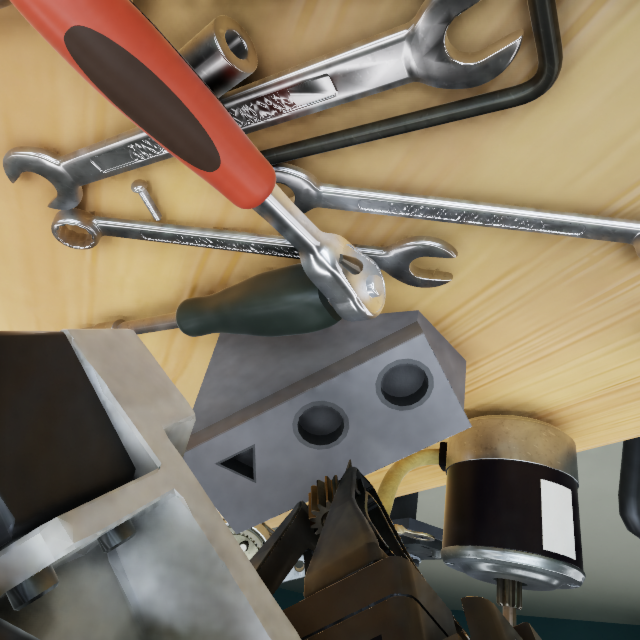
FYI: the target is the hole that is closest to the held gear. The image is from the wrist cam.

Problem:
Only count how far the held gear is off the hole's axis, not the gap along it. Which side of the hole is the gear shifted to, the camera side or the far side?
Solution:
The far side, 6 mm.
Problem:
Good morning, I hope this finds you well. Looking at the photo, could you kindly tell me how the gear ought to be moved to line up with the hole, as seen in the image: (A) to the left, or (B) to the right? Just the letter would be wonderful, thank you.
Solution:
A
